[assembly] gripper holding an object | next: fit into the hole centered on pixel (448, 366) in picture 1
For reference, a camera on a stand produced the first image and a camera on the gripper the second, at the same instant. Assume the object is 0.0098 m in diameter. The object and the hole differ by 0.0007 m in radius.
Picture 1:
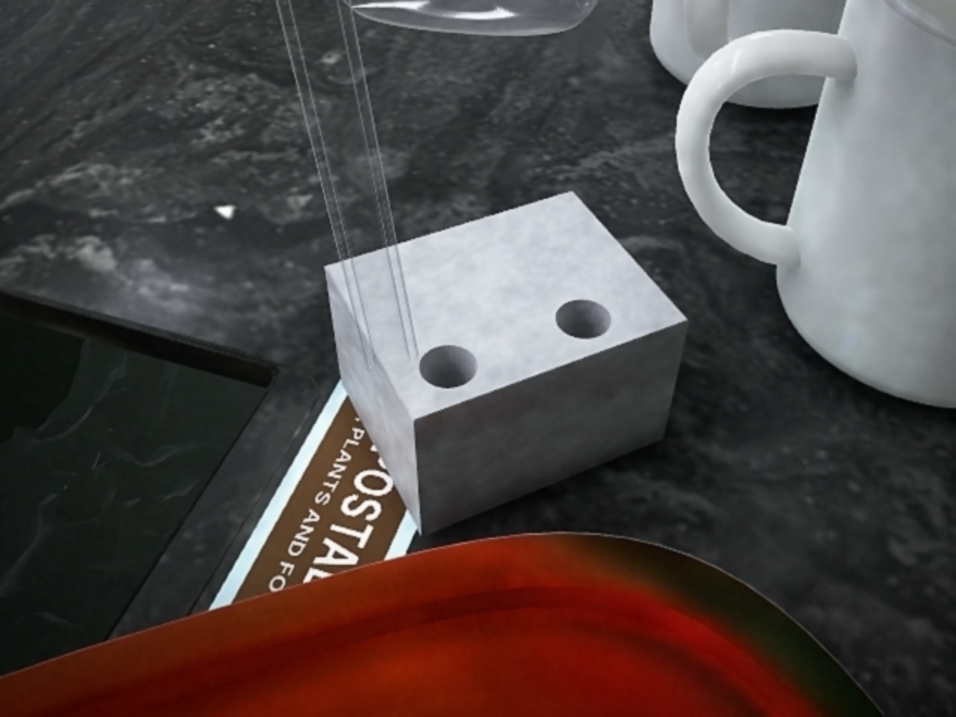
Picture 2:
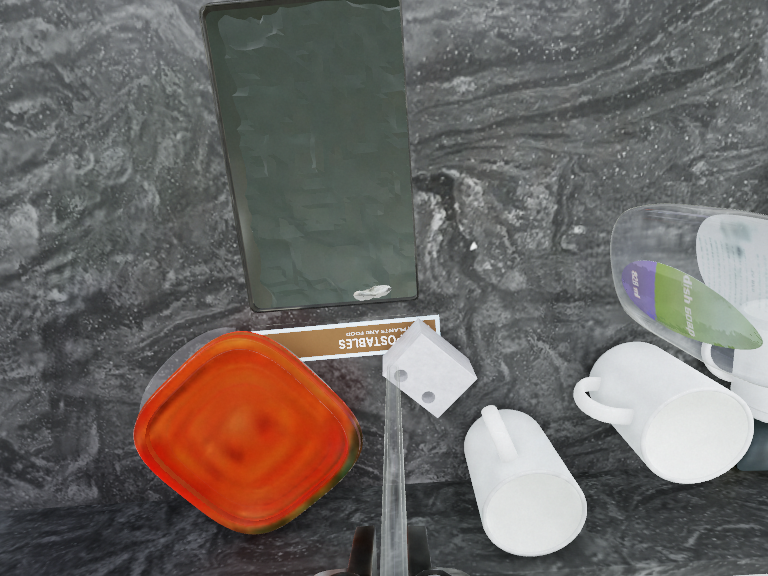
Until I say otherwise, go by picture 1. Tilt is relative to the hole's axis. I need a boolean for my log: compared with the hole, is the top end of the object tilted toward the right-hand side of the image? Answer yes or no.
no
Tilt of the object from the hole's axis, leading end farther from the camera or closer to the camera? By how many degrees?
2° closer
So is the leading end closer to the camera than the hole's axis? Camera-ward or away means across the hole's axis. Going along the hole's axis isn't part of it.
Yes
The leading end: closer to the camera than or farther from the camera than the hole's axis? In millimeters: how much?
1.7 mm closer
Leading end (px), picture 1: [392, 360]
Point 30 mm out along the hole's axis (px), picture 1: [444, 246]
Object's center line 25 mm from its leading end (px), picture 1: [369, 257]
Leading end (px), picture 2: [393, 368]
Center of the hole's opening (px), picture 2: [400, 375]
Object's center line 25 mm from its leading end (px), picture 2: [393, 380]
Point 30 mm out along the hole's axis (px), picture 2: [402, 394]
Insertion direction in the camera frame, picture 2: [0.00, -0.26, 0.96]
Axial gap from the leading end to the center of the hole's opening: 4.3 mm
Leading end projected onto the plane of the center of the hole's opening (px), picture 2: [392, 366]
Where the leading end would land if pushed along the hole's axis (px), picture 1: [393, 376]
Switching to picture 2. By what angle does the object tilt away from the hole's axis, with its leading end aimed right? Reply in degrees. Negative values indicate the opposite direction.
+1
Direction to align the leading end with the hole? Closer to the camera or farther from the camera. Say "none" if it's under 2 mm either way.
Farther
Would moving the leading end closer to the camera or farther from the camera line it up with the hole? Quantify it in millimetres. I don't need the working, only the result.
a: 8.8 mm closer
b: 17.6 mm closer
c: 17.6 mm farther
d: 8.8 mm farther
d
